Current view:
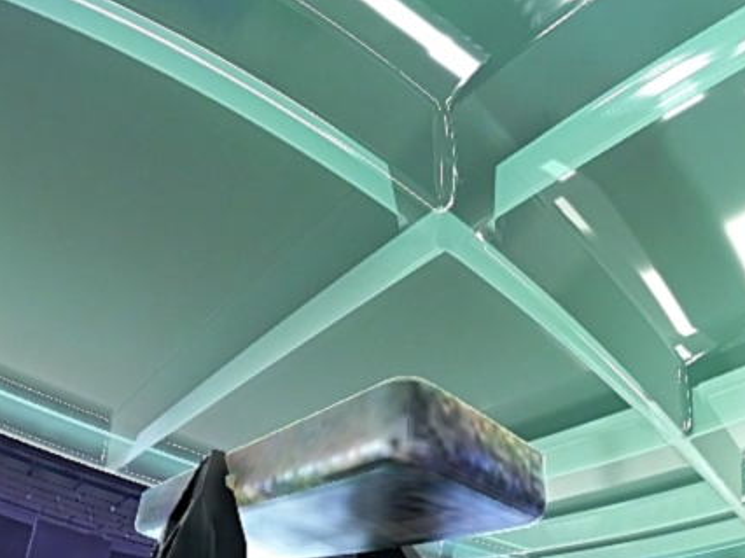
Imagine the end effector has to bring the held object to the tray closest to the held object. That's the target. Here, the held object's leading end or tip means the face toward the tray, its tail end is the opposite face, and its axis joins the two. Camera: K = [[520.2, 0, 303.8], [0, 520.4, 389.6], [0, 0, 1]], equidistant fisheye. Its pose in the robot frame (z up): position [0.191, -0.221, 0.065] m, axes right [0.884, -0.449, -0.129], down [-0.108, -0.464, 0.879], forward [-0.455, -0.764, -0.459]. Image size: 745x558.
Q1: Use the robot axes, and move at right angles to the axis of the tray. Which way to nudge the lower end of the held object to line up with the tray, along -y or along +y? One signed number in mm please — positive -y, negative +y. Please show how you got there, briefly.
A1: Move right ≈ 9.4 mm, along [0.89, -0.46, 0.00]
Move to the far side ≈ 6.5 mm, along [-0.46, -0.89, 0.00]
y: 9.4 × -0.46 + 6.5 × -0.89 = -10.1 mm
Answer: 10.1
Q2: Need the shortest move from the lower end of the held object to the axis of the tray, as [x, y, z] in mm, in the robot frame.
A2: [5.4, -10.1, 0.0]
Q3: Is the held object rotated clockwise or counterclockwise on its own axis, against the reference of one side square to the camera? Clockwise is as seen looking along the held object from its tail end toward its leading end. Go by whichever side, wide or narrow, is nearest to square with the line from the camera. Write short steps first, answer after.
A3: Across its leading end, its midline runs from (225, 449) to (363, 501)
Square to the camera, that would run from (215, 465) to (386, 489)
So it's rolled about 35° clockwise
Answer: clockwise
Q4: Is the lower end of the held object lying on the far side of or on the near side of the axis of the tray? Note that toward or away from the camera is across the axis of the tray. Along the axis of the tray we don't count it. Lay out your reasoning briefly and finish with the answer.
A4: Leading end at (300, 478), tray at (338, 465)
Gap along the axis ≈ 7.0 mm
Pushed straight in, it lands at (304, 452)
Its miss has a component of 8.4 px to the near side
Scale that way ≈ 1.31 px/mm
Offset = 8.4 / 1.31 = 6.4 mm
Answer: near side
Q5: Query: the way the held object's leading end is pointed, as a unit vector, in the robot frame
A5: [-0.01, -0.02, -1.00]
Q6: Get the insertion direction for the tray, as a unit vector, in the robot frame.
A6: [0.00, 0.00, -1.00]
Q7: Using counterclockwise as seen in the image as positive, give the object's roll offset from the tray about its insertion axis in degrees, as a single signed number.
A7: -2
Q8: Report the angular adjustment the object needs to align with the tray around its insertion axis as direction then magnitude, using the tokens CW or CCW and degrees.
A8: CCW 2
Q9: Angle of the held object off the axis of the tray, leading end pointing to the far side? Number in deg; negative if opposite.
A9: 1
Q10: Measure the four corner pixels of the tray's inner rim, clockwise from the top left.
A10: (116, 469), (447, 249), (667, 441), (305, 528)
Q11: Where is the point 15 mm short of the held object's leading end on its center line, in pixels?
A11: (292, 535)
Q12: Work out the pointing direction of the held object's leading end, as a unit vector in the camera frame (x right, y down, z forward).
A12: [0.13, -0.87, 0.48]
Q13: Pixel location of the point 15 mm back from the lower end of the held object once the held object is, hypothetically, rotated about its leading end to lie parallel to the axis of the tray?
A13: (292, 536)
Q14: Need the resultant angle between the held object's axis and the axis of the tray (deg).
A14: 1 degree
